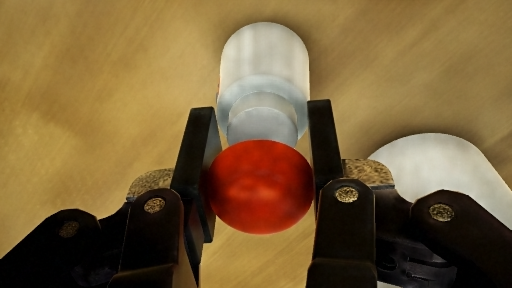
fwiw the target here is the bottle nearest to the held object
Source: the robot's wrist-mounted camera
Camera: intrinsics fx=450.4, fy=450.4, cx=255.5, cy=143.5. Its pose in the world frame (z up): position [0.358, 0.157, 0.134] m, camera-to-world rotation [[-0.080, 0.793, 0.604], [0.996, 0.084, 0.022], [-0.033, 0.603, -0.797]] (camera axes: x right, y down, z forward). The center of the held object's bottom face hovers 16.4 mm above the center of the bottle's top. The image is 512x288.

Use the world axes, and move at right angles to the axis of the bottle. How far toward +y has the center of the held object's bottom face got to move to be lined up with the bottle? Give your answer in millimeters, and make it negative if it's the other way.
-0.3
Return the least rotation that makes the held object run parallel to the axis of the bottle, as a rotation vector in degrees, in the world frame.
[0, -1, 0]
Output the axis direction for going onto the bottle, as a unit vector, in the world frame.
[0.00, 0.00, -1.00]
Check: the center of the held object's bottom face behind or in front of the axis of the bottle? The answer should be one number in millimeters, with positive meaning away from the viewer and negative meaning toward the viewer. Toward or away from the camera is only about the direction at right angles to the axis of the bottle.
2.4
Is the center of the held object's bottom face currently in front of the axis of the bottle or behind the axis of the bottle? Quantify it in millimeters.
2.4 mm behind
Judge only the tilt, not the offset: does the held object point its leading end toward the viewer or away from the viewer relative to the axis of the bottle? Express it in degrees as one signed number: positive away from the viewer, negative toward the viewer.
-1
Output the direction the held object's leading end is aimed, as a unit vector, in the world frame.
[-0.02, 0.00, -1.00]
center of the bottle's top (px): (261, 138)
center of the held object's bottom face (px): (260, 180)
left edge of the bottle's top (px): (225, 137)
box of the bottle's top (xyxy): [226, 108, 297, 165]
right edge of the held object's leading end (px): (313, 182)
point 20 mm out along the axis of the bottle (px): (260, 182)
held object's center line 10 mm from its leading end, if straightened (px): (259, 205)
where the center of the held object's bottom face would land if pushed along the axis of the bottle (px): (262, 144)
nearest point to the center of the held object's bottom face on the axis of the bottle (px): (260, 173)
